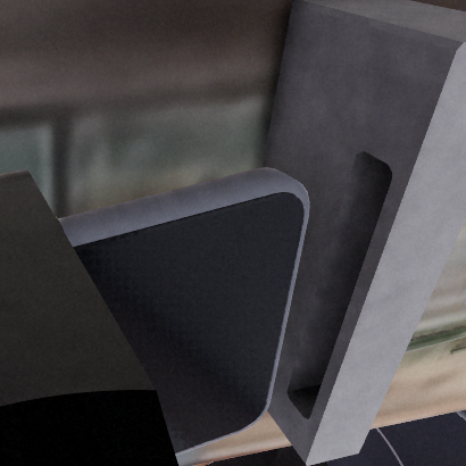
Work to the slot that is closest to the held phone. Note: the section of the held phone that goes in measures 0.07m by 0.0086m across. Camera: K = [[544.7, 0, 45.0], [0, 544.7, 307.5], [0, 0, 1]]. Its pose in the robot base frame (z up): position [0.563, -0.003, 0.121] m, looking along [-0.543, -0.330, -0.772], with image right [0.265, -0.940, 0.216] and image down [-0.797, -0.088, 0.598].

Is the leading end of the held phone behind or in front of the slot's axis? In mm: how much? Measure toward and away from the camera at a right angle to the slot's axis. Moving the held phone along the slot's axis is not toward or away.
2 mm in front
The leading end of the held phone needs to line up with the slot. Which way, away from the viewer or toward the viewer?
Away
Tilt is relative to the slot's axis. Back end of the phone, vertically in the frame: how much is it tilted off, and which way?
5°, down
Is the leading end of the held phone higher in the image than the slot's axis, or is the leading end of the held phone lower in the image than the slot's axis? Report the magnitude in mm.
1 mm higher
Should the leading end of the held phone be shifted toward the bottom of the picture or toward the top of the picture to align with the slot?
Down
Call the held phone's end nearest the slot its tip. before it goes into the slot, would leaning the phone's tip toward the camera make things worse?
no
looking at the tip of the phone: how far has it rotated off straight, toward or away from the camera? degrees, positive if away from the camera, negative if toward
+4°
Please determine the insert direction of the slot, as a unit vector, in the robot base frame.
[0.34, -0.94, 0.00]
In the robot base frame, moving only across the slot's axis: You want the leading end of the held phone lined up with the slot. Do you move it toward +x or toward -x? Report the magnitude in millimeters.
2 mm -x
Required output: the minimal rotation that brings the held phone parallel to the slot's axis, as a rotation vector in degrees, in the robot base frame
[-6, -2, -1]
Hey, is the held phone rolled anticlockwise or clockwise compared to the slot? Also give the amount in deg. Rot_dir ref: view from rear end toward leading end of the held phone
1° anticlockwise
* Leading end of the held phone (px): x=279, y=310
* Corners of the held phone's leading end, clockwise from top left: x=289, y=176, x=319, y=192, x=270, y=414, x=251, y=392
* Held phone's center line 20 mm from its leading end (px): x=201, y=334
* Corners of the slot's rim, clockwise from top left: x=358, y=148, x=395, y=168, x=308, y=423, x=286, y=394
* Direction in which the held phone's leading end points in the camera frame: [0.94, -0.27, 0.19]
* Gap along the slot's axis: 13 mm
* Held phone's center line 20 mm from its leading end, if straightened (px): x=196, y=327
